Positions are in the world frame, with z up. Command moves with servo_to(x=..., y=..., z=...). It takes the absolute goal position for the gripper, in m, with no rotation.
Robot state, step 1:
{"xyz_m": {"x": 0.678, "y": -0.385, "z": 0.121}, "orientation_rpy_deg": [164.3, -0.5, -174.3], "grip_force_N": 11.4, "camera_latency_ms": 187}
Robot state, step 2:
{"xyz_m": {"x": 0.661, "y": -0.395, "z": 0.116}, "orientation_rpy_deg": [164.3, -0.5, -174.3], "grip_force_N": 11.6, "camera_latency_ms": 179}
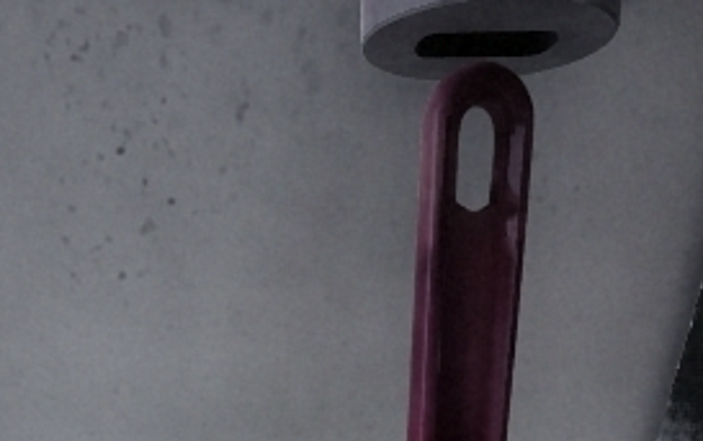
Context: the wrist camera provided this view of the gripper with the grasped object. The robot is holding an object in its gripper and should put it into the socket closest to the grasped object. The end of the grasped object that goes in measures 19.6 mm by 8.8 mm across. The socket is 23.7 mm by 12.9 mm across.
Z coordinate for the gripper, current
0.116

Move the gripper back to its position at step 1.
servo_to(x=0.678, y=-0.385, z=0.121)

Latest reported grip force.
11.6 N
